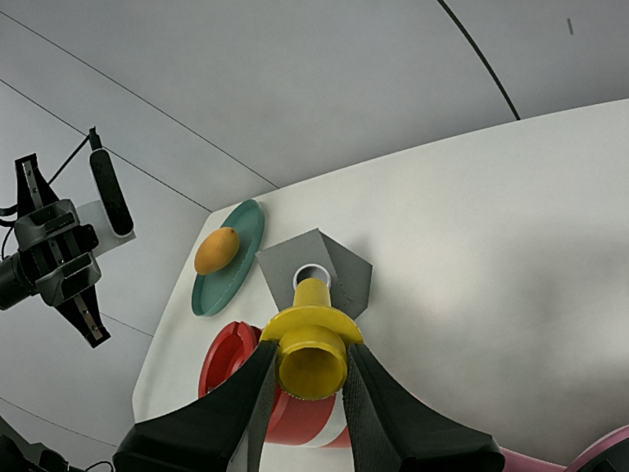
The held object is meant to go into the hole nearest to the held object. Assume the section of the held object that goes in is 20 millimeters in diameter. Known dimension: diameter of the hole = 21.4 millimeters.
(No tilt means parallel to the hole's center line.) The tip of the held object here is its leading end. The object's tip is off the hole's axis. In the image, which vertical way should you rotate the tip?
Down
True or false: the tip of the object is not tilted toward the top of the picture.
False
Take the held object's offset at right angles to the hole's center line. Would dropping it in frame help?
No
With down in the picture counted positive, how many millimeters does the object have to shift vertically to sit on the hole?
-4 mm
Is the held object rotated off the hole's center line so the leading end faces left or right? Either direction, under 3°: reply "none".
none
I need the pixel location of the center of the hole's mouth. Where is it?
(312, 282)
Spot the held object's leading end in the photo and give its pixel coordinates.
(312, 293)
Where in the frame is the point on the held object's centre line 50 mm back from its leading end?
(311, 335)
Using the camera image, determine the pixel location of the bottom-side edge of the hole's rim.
(312, 299)
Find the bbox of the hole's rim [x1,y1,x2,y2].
[295, 265, 328, 299]
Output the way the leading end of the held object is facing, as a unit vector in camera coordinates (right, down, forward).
[0.00, -0.19, 0.98]
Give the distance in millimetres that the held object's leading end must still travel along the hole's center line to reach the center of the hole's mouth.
Unclear from nearly end-on: roughly 3 to 24 mm. A look from the side would settle it.
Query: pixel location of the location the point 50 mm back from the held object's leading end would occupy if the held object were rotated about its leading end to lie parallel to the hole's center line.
(311, 312)
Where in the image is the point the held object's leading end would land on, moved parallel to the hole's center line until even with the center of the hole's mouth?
(312, 289)
